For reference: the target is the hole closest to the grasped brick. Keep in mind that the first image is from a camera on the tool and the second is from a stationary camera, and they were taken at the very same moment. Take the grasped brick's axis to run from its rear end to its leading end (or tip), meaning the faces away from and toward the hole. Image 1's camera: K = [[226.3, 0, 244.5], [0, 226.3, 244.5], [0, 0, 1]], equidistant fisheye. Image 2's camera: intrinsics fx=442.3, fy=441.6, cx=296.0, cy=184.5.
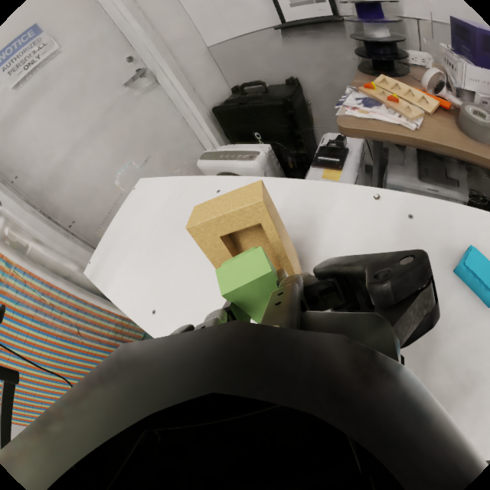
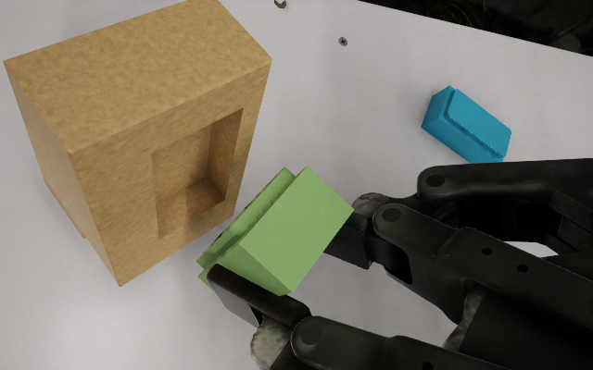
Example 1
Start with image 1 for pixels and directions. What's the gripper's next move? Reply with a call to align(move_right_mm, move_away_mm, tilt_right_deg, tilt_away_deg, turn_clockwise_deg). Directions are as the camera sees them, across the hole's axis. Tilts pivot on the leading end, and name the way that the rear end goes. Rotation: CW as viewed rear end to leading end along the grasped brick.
align(1.2, 5.0, -18, -6, 1)
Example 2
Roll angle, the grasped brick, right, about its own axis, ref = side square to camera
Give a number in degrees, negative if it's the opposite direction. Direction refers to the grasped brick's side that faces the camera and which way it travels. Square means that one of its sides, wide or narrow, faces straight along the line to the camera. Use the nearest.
-11
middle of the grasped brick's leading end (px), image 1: (254, 275)
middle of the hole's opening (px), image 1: (256, 259)
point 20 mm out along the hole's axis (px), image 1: (256, 278)
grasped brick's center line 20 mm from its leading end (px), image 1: (263, 298)
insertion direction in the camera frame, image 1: [0.04, -0.65, 0.76]
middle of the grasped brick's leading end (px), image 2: (234, 219)
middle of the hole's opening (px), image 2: (196, 181)
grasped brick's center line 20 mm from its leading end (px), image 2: (278, 258)
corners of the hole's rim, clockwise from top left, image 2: (150, 153), (243, 107), (224, 199), (159, 239)
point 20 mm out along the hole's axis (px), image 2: (228, 223)
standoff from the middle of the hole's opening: 21.4 mm
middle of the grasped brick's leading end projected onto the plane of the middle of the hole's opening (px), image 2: (198, 173)
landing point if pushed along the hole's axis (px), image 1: (255, 255)
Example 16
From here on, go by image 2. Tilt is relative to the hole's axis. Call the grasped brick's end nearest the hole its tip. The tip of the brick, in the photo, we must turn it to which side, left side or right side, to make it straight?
right
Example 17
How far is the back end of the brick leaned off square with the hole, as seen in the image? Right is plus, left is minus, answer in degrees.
9°
